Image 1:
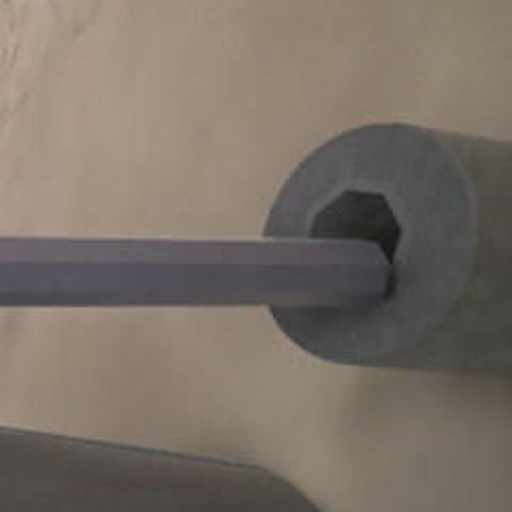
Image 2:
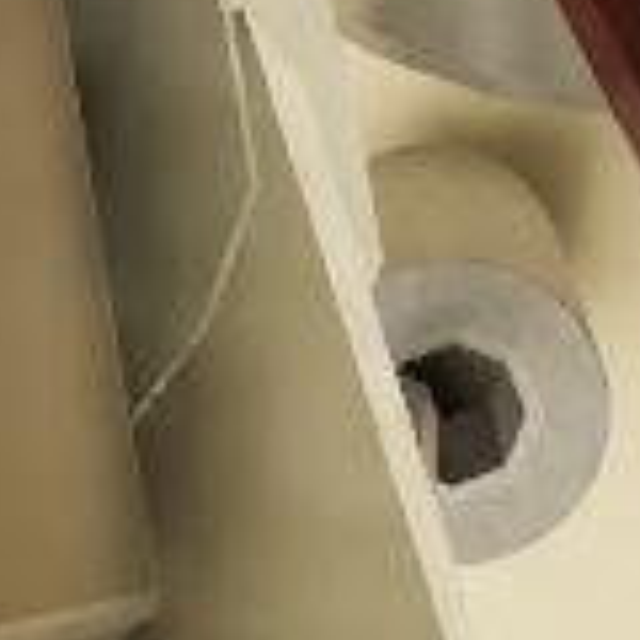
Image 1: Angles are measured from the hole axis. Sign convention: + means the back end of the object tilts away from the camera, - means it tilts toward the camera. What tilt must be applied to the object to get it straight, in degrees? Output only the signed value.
+2
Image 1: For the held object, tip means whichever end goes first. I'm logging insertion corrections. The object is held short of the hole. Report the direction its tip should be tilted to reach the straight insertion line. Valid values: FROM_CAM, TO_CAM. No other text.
TO_CAM
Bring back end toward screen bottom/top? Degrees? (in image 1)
Toward screen top, 5°
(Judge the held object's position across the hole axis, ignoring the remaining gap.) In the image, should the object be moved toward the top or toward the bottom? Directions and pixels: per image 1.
Top
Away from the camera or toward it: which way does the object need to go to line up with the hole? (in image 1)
away
